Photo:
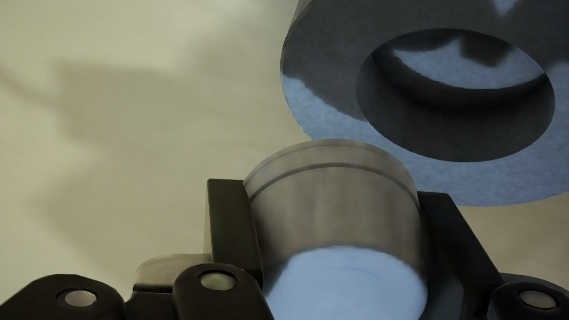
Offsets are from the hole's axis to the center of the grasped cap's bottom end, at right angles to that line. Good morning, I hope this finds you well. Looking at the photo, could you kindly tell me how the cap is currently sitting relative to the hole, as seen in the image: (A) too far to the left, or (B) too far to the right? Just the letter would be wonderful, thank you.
A
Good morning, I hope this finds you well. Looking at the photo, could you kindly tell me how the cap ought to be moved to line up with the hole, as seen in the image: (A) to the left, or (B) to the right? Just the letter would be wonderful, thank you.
B
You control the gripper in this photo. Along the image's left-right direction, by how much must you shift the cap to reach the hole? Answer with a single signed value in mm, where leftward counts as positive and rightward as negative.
-18.1 mm
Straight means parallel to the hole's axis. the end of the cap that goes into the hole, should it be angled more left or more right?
right
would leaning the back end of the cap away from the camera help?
yes
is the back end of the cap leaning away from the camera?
no
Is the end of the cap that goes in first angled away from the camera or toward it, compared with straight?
away
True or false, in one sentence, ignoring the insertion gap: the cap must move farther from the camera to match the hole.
False, it must not move farther from the camera.
